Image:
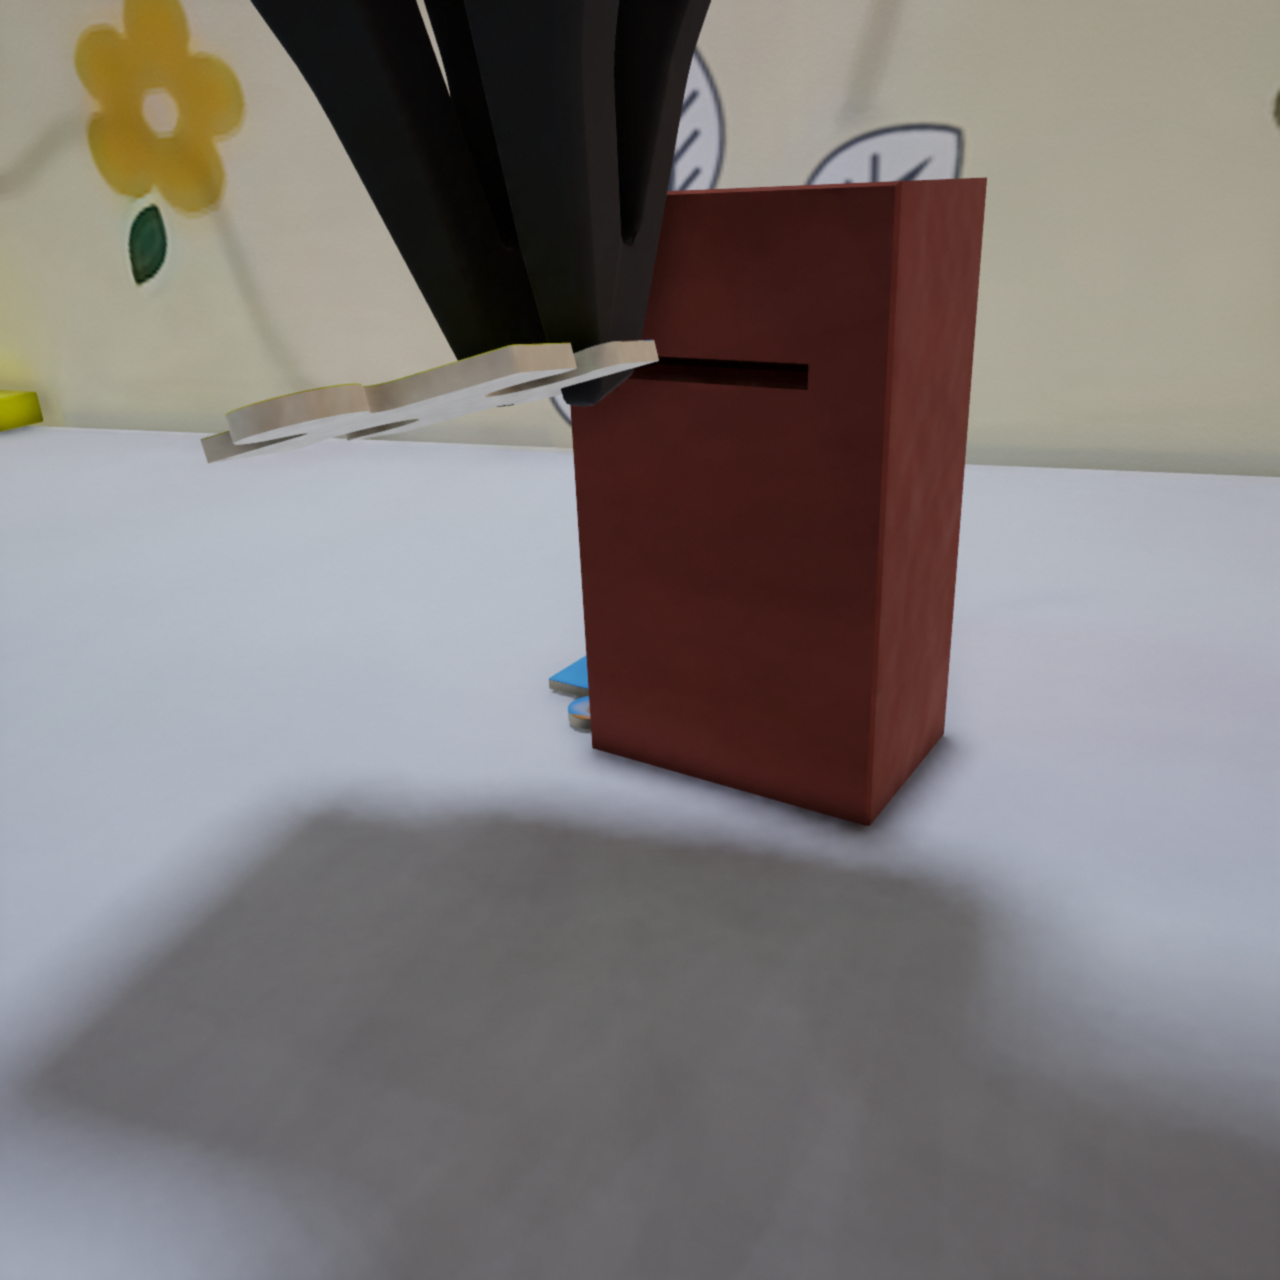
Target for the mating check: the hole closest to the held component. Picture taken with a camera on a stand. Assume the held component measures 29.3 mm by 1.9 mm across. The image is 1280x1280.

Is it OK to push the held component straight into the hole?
Not yet. Swing the held component's rear end 3° toward the bottom of the picture and 14° away from the viewer, pivoting on its leading end. Twist it 16° clockwise, as seen from its rear end. Move the held component 3.0 mm toward the bottom of the picture and 3.3 mm away from the viewer. Then push it straight in.

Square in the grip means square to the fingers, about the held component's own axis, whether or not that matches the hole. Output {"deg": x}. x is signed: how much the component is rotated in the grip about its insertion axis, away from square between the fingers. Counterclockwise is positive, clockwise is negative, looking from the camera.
{"deg": 13}

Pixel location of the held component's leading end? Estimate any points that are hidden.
(566, 383)

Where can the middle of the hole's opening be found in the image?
(703, 371)

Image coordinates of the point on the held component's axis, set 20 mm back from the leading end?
(475, 393)

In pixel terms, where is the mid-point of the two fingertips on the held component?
(560, 395)

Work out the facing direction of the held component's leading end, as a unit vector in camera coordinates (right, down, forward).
[0.35, -0.26, 0.90]

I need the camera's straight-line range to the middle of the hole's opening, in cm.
14.9 cm

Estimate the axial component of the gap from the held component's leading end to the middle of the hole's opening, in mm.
33.3 mm

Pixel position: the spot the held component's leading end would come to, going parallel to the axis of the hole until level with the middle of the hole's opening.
(718, 343)

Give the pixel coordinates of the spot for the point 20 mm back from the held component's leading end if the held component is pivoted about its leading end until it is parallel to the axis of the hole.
(438, 417)

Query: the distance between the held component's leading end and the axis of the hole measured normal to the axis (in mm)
4.4 mm
